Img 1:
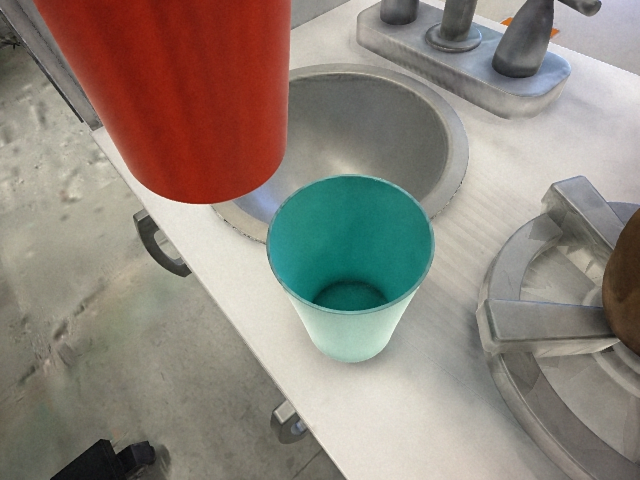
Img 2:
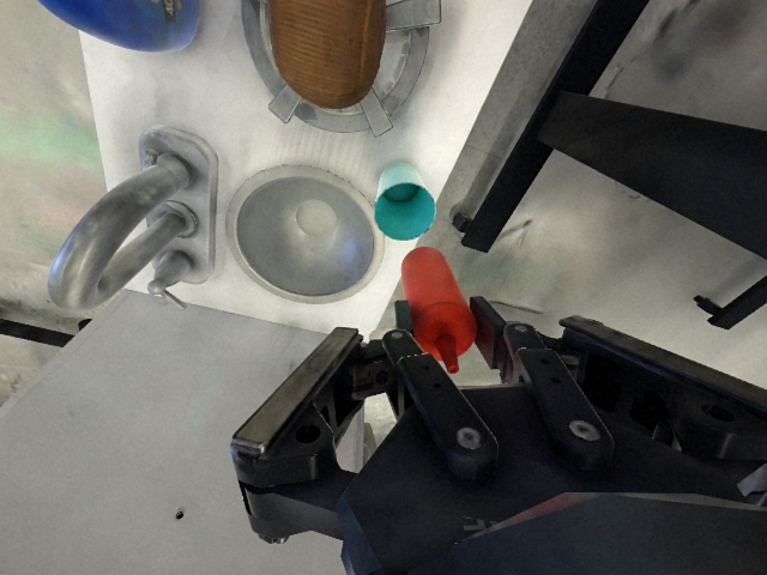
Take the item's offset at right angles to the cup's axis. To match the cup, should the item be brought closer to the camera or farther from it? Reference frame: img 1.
Closer
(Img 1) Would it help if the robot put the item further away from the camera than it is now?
No
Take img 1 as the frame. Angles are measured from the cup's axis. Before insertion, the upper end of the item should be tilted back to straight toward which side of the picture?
Left
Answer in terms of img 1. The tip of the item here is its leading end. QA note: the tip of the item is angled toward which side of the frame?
Left
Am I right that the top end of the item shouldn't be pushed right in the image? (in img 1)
Yes
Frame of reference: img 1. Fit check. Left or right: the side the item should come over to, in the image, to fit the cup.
Right
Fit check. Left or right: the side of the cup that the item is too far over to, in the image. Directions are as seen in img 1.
Left
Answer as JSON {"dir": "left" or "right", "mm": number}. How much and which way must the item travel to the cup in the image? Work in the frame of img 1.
{"dir": "right", "mm": 29.2}
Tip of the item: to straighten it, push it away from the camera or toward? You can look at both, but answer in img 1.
Toward
